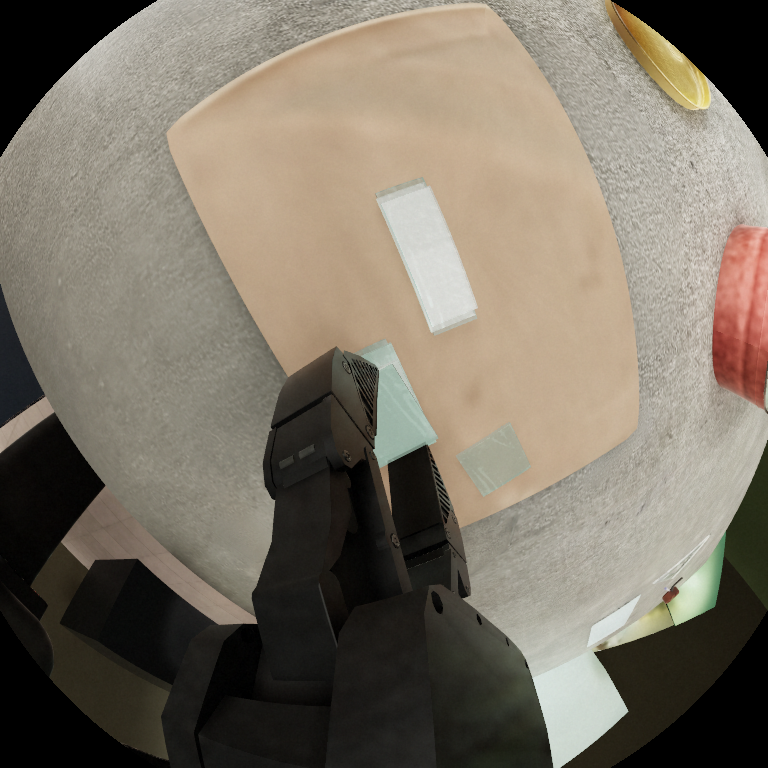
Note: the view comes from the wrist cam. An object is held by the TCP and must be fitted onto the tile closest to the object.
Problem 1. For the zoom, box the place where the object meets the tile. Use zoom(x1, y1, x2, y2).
zoom(290, 310, 490, 510)
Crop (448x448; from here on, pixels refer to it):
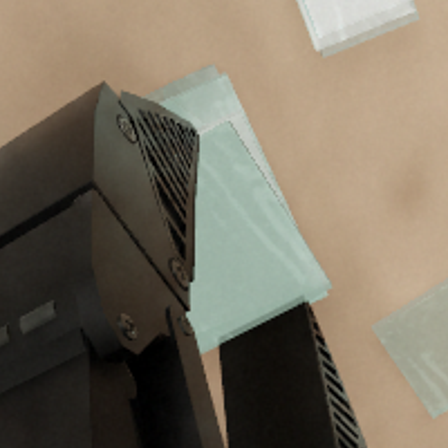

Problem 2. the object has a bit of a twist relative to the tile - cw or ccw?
ccw

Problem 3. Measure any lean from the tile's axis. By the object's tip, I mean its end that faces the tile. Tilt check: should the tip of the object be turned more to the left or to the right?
left
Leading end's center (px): (208, 246)
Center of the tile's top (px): (205, 237)
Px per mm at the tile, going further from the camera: 3.4
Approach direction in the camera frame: [-0.08, -0.37, 0.92]
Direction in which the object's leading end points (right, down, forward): [-0.02, -0.38, 0.93]
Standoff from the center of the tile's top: 0.004 m
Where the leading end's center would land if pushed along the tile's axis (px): (207, 238)
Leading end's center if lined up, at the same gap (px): (206, 246)
